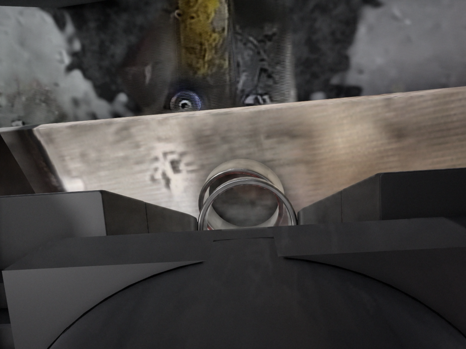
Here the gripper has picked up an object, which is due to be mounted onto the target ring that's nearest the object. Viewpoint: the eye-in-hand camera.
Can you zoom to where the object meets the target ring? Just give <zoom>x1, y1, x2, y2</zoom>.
<zoom>100, 90, 290, 280</zoom>
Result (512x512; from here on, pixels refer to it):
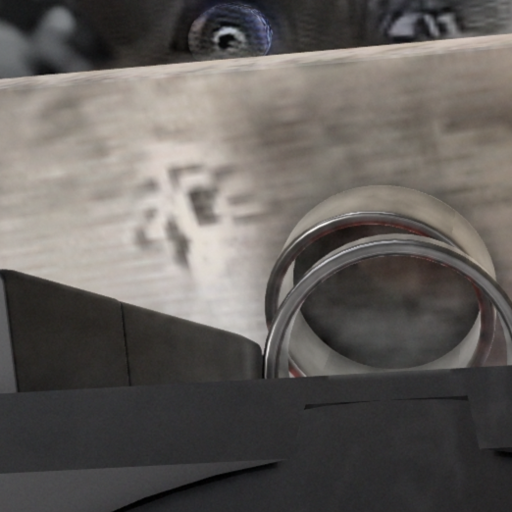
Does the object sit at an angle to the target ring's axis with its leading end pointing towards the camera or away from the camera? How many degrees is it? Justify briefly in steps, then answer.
If it were straight, the object would be seen about 32° from end-on
It's seen about 11° from end-on
Its rear end leans 32 - 11 = 21° towards the camera, so its leading end points away from the camera
Answer: Away, 21°
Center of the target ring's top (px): (377, 319)
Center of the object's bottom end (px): (397, 358)
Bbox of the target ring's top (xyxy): [265, 211, 494, 417]
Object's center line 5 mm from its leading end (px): (397, 365)
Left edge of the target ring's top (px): (264, 290)
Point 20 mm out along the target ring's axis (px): (358, 385)
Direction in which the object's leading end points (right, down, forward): [0.04, -0.06, 1.00]
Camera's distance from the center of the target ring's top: 16.1 cm
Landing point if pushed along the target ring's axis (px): (405, 322)
